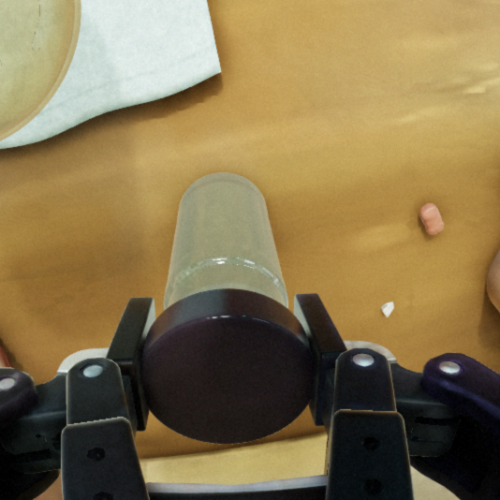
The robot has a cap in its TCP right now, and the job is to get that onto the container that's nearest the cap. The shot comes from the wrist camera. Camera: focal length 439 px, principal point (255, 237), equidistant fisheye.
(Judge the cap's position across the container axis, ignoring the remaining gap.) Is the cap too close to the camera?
Yes.
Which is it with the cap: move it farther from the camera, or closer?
Move it farther from the camera, 8.0 mm.
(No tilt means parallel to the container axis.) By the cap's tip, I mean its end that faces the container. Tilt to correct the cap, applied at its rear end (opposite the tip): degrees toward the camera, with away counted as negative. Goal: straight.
-5°
